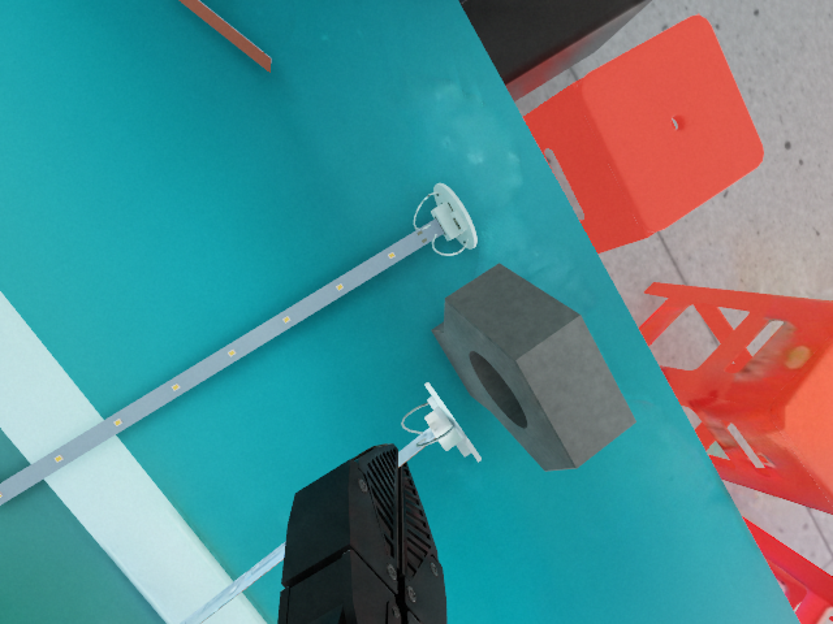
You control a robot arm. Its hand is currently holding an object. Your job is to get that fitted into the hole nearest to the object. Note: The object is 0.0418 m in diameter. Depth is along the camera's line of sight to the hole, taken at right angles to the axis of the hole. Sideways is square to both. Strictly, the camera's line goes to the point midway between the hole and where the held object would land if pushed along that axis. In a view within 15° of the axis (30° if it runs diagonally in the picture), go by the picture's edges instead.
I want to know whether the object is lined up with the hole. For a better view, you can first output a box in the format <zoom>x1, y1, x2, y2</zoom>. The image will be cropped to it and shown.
<zoom>140, 174, 590, 624</zoom>
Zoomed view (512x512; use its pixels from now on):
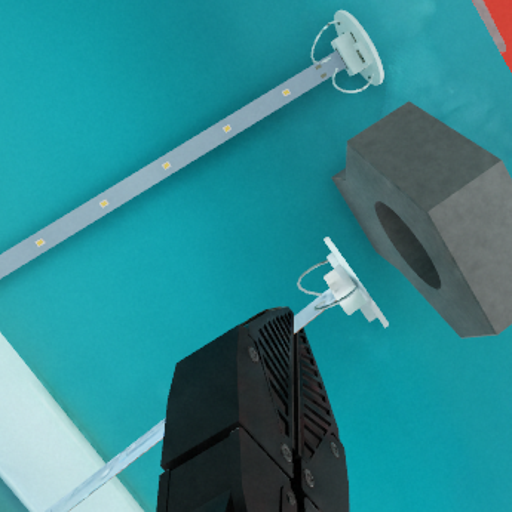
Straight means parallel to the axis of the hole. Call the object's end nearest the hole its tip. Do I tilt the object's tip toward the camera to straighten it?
No.
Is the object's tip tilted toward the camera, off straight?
Yes.
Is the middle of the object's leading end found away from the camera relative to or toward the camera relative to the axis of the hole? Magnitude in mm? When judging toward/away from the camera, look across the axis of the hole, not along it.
Unclear from this view: probably between 8.0 mm toward and 4.0 mm away. A closer look or another angle would help.
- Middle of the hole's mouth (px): [406, 244]
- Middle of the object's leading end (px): [357, 279]
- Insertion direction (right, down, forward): [0.83, -0.53, 0.17]
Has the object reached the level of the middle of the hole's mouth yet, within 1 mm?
No
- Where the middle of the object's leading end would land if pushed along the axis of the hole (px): [407, 244]
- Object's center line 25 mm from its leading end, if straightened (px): [306, 315]
